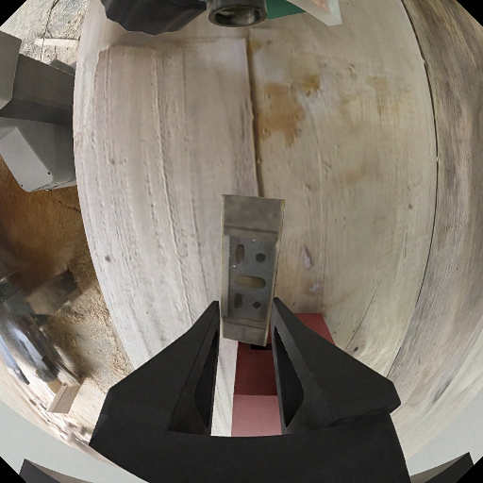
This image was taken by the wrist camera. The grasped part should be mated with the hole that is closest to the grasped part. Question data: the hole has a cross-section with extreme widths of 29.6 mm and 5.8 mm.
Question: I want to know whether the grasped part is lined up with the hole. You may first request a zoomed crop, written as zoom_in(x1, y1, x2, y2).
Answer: zoom_in(130, 150, 370, 390)
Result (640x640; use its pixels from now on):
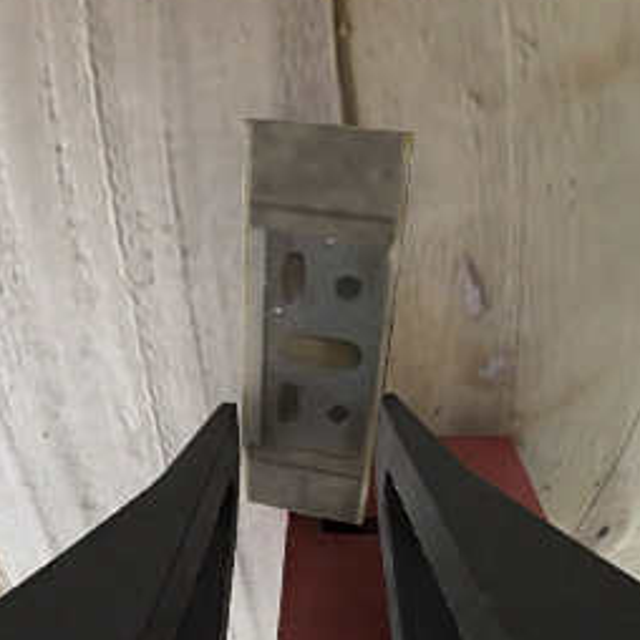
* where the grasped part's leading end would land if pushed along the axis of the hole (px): (302, 513)
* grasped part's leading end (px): (302, 509)

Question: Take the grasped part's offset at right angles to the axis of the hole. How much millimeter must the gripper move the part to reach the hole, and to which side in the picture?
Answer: 19.3 mm to the right

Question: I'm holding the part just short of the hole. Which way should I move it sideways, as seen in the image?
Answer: Right.
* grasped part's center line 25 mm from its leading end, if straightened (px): (310, 417)
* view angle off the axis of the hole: 47°
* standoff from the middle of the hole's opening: 1.4 mm

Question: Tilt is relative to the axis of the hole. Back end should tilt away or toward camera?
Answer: away

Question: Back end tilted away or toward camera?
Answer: toward
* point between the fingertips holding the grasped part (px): (306, 422)

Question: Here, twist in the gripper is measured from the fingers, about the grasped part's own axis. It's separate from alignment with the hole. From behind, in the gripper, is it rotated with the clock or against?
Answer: with

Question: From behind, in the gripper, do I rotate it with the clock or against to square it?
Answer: against
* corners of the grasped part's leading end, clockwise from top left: (246, 491), (364, 515), (362, 525), (241, 500)

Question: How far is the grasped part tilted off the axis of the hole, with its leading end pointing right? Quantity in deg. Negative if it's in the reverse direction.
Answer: 0

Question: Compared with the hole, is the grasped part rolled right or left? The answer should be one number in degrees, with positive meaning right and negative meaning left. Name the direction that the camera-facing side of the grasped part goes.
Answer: -11

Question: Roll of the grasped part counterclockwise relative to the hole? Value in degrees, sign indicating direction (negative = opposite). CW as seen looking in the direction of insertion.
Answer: -11
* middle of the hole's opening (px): (389, 526)
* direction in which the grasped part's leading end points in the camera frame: [-0.05, 0.93, 0.36]
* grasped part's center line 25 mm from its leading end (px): (309, 421)
